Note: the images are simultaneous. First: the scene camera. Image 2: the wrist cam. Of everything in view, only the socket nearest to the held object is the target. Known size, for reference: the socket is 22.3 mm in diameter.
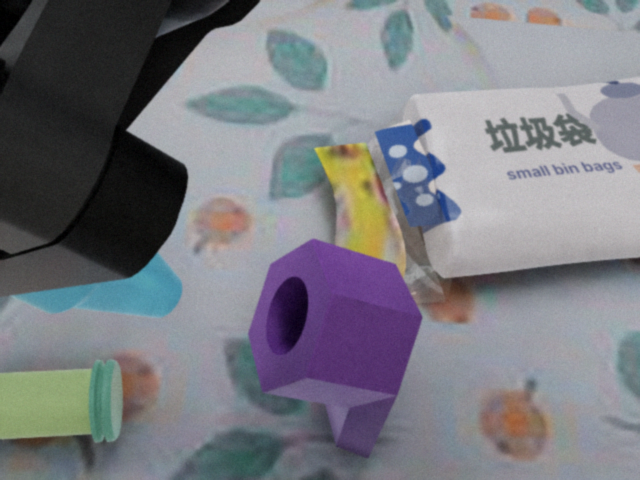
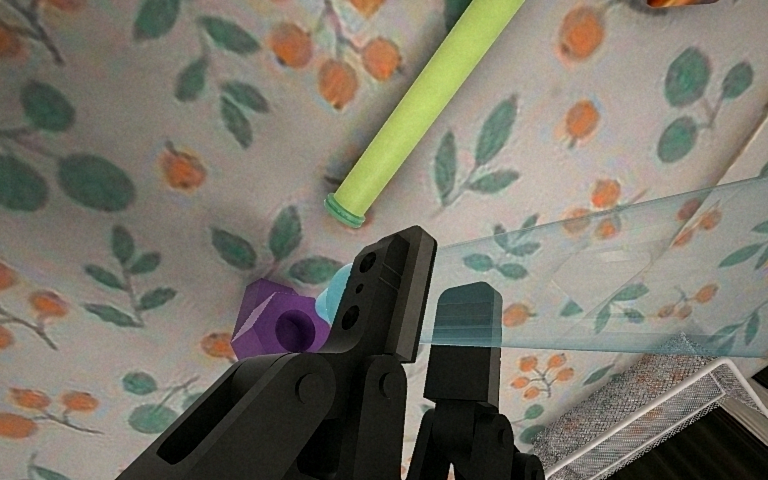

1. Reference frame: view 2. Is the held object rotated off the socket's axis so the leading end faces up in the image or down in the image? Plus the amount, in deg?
up, 14°

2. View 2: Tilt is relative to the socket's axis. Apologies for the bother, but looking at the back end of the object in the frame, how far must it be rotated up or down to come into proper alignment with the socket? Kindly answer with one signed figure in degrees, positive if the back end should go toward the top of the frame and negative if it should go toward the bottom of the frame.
+14°

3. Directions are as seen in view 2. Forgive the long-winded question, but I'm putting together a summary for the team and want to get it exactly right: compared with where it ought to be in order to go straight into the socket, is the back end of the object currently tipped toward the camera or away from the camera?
Toward

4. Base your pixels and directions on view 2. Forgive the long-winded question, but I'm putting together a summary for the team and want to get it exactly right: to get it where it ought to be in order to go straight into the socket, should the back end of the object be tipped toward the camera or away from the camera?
Away

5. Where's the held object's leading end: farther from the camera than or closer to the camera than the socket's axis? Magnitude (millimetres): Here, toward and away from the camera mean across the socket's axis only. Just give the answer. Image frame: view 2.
closer, 2 mm

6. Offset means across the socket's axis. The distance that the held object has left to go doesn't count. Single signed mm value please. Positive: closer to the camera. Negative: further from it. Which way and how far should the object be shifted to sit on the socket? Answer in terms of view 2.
-2

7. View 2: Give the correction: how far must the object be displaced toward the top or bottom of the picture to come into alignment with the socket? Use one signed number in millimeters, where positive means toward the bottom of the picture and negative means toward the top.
+3 mm
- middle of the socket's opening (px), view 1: x=286, y=315
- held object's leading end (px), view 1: x=169, y=298
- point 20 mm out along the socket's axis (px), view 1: x=221, y=299
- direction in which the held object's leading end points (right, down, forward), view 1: [0.67, 0.47, 0.58]
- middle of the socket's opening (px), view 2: x=296, y=330
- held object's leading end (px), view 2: x=325, y=305
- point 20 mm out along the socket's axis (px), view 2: x=315, y=318
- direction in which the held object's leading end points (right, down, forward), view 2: [-0.65, 0.19, 0.73]
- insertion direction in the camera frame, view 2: [-0.62, 0.45, 0.64]
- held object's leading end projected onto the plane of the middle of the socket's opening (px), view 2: x=290, y=328
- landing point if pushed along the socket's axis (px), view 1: x=287, y=326

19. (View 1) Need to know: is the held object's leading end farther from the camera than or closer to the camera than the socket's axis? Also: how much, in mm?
closer, 2 mm

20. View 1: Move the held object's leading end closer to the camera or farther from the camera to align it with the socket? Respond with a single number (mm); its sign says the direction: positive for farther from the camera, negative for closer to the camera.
2
